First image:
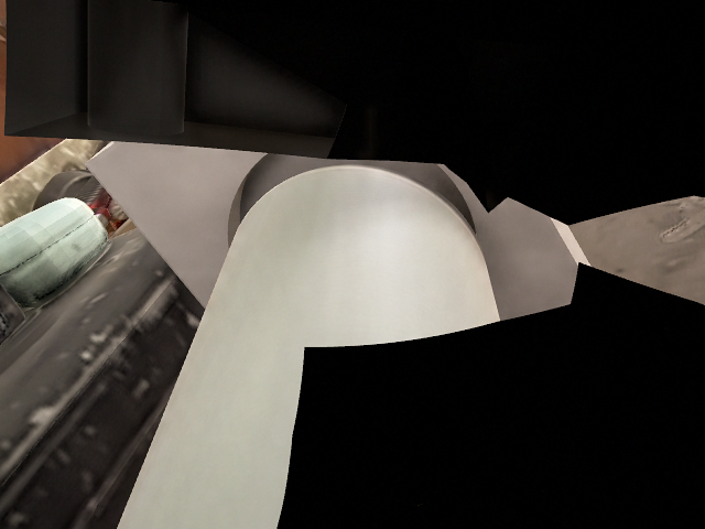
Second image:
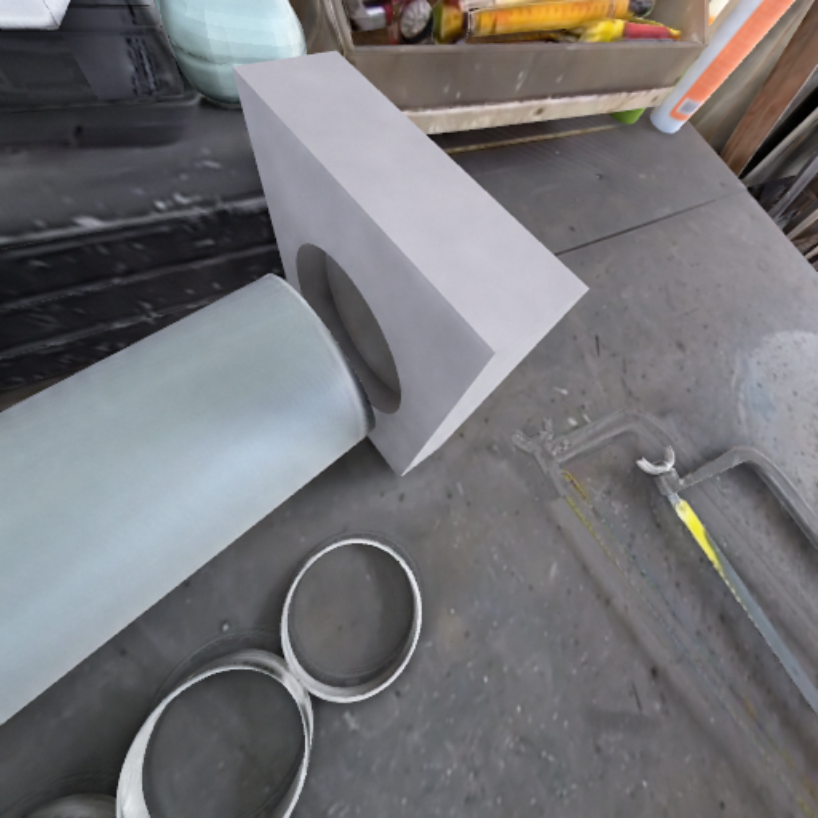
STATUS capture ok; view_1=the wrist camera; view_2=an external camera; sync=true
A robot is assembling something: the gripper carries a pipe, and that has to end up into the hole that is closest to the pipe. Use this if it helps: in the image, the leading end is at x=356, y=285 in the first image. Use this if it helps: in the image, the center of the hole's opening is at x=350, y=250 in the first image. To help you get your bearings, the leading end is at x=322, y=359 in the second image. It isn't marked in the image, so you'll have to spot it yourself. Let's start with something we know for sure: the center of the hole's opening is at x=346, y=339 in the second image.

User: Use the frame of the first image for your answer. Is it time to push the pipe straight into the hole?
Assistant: No. Swing the pipe's rear end 4.3° to the left, pivoting on its leading end. Move the pipe 4.1 mm to the left and 3.9 mm nearer to the camera. Then guide it straight in.
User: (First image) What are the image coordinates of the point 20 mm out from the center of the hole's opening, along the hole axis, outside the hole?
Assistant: x=341, y=284
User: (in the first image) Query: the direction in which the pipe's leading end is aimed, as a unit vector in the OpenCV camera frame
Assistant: [0.04, -0.48, 0.87]
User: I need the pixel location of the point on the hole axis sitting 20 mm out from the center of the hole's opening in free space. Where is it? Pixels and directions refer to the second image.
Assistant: x=303, y=361
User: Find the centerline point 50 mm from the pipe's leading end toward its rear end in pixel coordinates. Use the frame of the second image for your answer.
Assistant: x=211, y=432
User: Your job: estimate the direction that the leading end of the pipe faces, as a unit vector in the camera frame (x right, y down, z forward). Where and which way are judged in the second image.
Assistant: [0.74, -0.59, 0.32]
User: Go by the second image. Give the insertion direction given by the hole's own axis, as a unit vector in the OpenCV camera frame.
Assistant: [0.77, -0.53, 0.35]
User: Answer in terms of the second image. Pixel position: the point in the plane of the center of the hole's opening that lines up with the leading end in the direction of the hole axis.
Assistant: x=346, y=346
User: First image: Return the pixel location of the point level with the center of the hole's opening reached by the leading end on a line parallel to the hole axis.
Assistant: x=360, y=265
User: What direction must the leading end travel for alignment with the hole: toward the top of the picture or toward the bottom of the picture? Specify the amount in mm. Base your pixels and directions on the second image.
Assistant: Up, 2.8 mm
